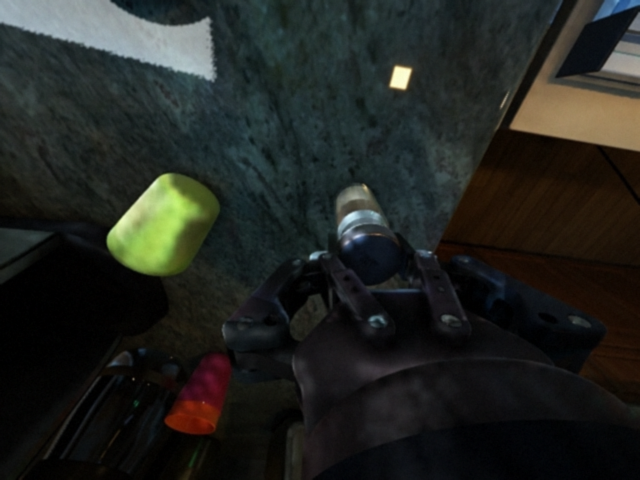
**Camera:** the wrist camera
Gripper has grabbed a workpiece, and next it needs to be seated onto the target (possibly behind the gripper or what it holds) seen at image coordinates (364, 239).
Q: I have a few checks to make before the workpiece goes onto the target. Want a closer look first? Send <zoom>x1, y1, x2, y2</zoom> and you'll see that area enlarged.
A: <zoom>320, 190, 420, 290</zoom>
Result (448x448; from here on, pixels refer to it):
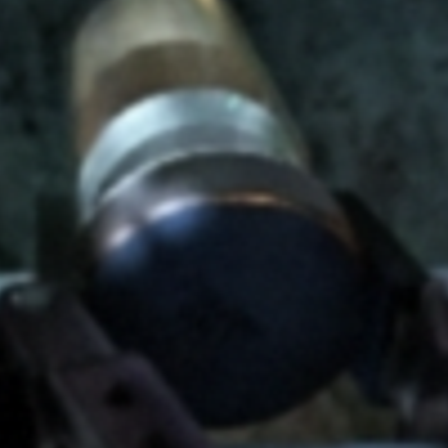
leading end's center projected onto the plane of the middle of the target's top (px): x=197, y=231
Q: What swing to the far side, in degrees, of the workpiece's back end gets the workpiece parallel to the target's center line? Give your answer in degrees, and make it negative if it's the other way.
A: 2
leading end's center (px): x=207, y=271
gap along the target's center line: 12 mm
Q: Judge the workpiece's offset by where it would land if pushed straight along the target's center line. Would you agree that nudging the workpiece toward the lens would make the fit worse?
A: No
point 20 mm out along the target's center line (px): x=215, y=287
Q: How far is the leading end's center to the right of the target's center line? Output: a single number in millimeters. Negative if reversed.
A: 0
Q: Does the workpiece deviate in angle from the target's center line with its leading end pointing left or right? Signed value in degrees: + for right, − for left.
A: -1
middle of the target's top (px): x=197, y=221
